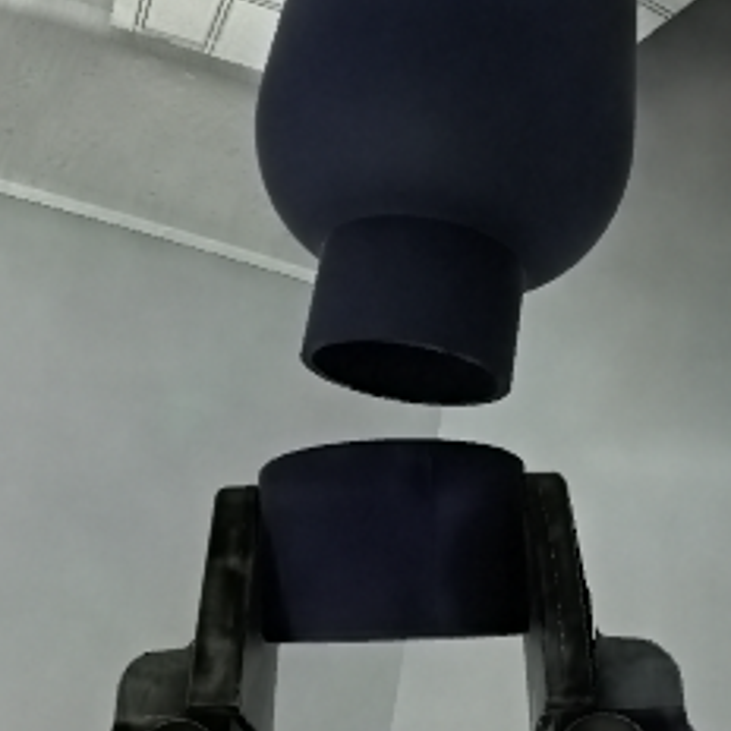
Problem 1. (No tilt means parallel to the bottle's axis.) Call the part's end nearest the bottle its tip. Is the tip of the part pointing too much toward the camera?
No
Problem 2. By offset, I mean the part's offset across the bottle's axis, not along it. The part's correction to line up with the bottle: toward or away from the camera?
Away
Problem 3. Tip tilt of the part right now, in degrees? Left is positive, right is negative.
+11°
